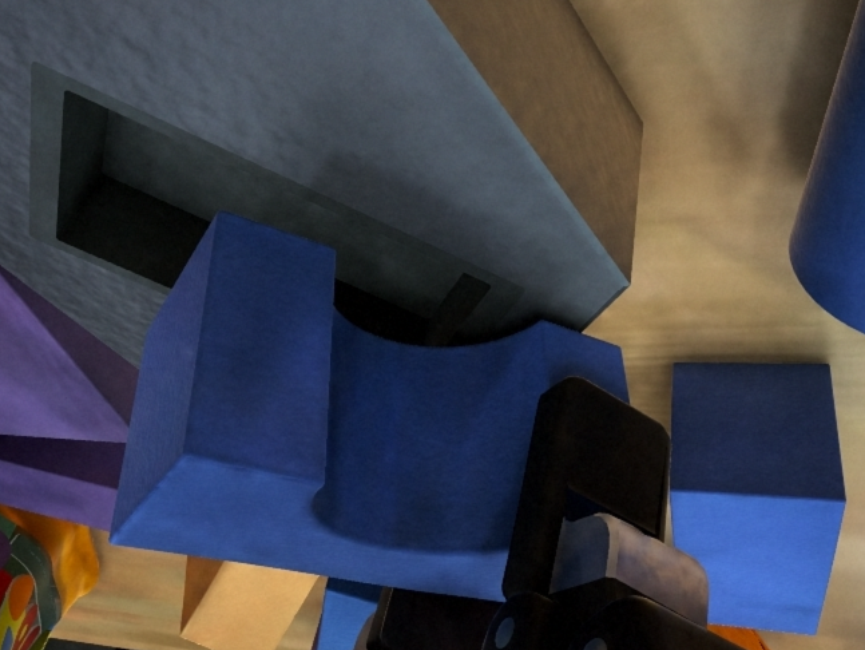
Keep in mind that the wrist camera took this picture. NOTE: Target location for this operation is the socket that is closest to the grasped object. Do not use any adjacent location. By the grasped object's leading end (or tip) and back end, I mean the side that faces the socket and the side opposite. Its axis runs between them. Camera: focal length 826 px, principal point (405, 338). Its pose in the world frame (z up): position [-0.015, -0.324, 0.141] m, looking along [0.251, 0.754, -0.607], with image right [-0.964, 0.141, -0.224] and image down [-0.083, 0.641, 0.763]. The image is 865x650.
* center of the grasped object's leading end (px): (388, 337)
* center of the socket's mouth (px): (261, 261)
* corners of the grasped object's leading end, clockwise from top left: (219, 205), (623, 344), (498, 424), (144, 330)
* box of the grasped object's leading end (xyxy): [144, 205, 623, 424]
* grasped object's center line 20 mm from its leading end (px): (387, 443)
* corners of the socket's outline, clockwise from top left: (64, 88), (493, 286), (409, 391), (55, 239)
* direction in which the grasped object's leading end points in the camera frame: [0.00, -0.85, 0.52]
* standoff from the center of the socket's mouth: 10 mm
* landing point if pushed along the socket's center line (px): (401, 295)
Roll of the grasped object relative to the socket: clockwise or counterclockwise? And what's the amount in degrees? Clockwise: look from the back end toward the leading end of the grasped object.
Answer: 9 degrees clockwise
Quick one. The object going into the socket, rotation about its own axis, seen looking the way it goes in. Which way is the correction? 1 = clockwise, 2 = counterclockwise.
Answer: 2
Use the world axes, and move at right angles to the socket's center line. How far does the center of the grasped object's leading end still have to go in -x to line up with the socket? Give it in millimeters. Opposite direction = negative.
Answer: -26
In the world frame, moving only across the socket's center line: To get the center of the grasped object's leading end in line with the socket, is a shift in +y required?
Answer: no
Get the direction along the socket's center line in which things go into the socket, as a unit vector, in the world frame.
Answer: [0.00, 0.00, -1.00]
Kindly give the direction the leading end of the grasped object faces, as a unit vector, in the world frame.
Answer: [0.21, -0.15, -0.97]
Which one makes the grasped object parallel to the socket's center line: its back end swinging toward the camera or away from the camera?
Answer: toward
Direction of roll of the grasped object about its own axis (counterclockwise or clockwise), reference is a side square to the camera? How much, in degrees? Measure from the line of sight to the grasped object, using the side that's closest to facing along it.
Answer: 29 degrees clockwise
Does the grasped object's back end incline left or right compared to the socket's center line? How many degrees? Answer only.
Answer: 15 degrees right
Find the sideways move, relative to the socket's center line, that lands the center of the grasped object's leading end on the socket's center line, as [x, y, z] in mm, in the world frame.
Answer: [25.6, -6.5, 0.0]
